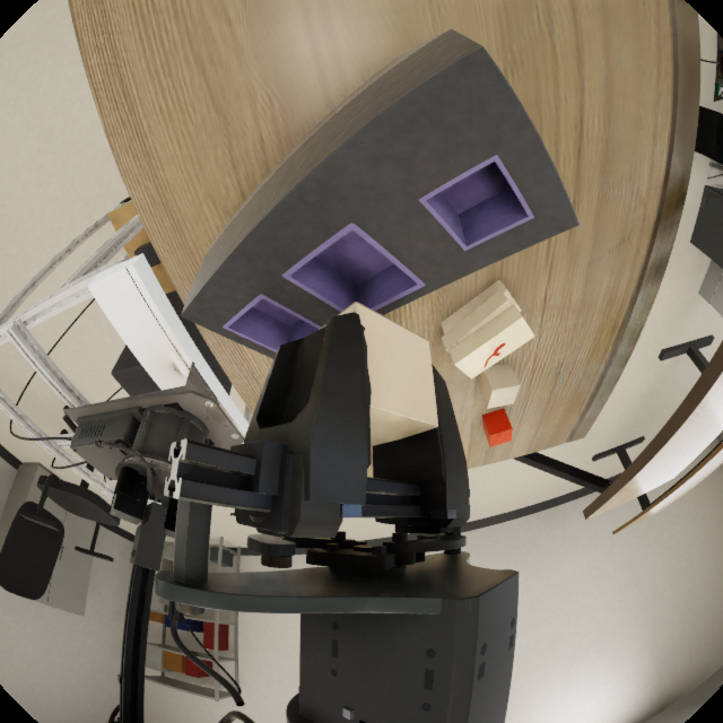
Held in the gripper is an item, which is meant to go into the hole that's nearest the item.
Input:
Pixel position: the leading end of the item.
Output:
(363, 340)

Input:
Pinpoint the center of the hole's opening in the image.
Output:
(353, 279)

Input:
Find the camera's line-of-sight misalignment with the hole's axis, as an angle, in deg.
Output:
48°

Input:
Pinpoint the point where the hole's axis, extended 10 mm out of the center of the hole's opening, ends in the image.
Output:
(352, 301)

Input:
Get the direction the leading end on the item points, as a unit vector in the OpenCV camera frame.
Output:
[-0.01, -0.87, 0.49]

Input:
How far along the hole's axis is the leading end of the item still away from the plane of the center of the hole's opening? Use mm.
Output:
25.9 mm

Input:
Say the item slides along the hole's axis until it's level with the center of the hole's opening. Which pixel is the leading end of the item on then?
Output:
(366, 279)

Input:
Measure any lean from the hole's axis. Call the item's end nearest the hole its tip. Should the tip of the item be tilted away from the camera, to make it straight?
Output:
No

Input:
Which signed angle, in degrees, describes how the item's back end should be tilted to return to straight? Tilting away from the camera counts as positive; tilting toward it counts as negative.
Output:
+2°

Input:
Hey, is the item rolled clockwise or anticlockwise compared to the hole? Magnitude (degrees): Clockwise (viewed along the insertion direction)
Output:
Anticlockwise, 6°

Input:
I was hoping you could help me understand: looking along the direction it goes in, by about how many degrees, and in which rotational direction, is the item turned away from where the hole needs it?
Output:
6° counterclockwise

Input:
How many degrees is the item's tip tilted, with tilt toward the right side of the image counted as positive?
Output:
-3°

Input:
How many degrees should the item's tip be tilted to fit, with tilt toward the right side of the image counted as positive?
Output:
3°

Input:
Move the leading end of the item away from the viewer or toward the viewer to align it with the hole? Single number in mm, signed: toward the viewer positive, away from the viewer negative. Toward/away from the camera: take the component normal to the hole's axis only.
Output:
-0.4
